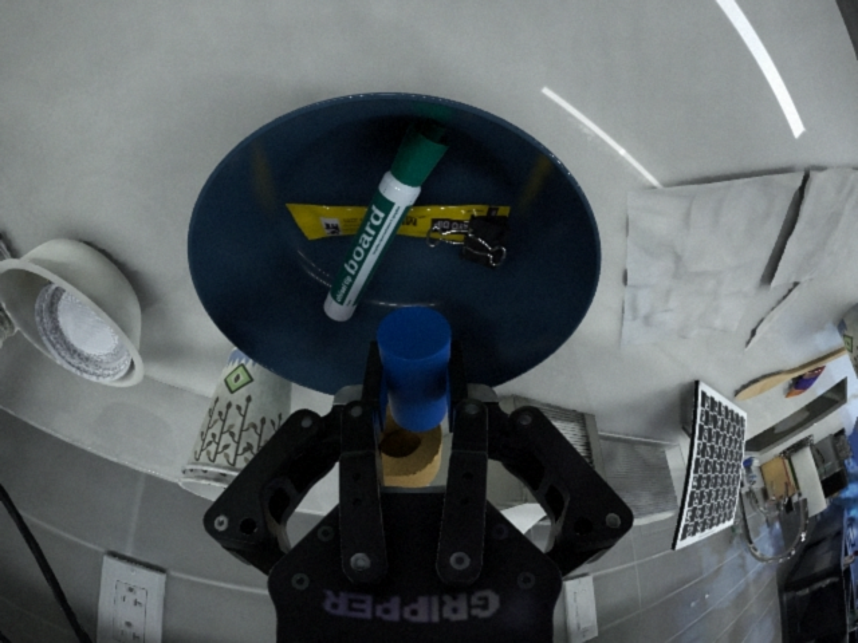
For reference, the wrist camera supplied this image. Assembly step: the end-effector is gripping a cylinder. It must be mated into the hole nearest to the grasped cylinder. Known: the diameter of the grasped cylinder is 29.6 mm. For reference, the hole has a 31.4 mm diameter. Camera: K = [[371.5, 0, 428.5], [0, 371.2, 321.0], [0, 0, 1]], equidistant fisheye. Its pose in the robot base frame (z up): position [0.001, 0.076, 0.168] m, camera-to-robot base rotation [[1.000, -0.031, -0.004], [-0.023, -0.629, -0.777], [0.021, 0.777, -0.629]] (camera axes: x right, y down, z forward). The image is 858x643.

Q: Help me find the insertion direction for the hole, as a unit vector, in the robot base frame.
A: [-0.02, -1.00, 0.00]

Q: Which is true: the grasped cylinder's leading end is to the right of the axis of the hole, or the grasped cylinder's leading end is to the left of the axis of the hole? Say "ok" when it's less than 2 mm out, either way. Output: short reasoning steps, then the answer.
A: Leading end at (418, 407), hole at (398, 434)
Gap along the axis ≈ 47.5 mm
Pushed straight in, it lands at (420, 439)
Its miss has a component of 22.0 px to the right
Scale that way ≈ 1.56 px/mm
Offset = 22.0 / 1.56 = 14.1 mm
=> right

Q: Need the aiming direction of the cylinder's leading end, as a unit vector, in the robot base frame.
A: [-0.01, -1.00, 0.07]

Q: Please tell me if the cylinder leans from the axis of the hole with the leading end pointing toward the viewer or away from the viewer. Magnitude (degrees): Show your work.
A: If it were straight, the cylinder would be seen about 26° from end-on
It's seen about 30° from end-on
Its rear end leans 30 - 26 = 4° away from the viewer, so its leading end points toward the viewer
=> 4° toward

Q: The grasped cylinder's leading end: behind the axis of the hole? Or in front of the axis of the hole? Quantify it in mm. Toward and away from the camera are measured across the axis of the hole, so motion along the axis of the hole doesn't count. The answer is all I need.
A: 5.1 mm in front

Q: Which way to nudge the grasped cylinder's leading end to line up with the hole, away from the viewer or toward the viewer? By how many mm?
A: 5.1 mm away

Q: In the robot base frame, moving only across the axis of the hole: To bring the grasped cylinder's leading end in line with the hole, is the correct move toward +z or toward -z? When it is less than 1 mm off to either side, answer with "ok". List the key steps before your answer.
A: Move to the right ≈ -14.0 mm, along [0.99, -0.02, -0.13]
Move away from the viewer ≈ 5.1 mm, along [-0.13, 0.00, -0.99]
z: -14.0 × -0.13 + 5.1 × -0.99 = -3.2 mm
=> -z

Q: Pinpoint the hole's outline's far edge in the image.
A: (395, 413)

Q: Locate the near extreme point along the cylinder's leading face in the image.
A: (422, 432)

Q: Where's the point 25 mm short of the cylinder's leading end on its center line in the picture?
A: (416, 380)

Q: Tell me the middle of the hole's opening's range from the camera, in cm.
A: 24.2 cm

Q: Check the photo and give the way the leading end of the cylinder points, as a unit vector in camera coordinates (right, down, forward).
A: [0.01, 0.68, 0.73]

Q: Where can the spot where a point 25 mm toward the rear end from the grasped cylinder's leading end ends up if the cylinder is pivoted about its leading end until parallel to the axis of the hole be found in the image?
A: (417, 384)

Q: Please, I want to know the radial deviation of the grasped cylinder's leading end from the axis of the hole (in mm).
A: 14.9
